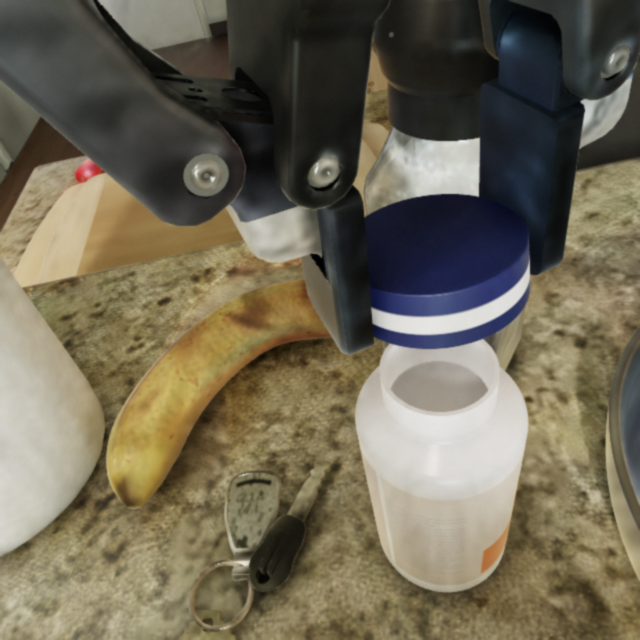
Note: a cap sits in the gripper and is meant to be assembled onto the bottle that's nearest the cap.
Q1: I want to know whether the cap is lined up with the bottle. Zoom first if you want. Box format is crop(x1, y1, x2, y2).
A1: crop(290, 170, 590, 470)
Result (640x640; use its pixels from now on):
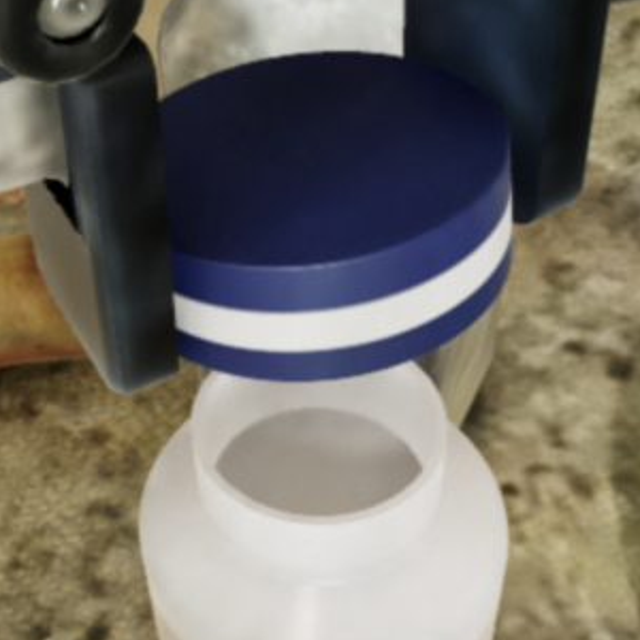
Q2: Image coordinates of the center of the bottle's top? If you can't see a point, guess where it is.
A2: (315, 419)
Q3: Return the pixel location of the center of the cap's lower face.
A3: (308, 253)
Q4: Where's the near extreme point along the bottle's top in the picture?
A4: (317, 526)
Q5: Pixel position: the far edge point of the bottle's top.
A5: (314, 327)
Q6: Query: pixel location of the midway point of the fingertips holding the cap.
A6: (307, 255)
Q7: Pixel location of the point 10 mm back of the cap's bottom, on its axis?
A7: (301, 174)
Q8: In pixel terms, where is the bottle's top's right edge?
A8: (448, 420)
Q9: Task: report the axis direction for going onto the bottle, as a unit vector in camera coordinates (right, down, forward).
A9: [0.16, 0.69, 0.70]
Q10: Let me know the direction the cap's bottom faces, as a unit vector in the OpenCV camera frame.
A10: [0.21, 0.76, 0.62]
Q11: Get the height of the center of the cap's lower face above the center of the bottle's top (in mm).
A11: 31
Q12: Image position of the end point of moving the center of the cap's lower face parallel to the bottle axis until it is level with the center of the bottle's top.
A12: (311, 436)
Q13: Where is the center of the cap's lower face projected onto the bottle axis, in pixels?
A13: (313, 236)
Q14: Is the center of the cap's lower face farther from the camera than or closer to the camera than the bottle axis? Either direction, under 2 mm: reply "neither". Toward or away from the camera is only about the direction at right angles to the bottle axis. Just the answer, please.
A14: Closer
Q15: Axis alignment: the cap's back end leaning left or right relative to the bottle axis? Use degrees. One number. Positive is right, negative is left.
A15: -3
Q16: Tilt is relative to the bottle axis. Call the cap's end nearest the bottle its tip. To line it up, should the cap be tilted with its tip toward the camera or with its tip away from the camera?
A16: Tilt it 5° with its tip away from the camera.
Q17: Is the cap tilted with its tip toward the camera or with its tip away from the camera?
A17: It's tilted 5° with its tip toward the camera.
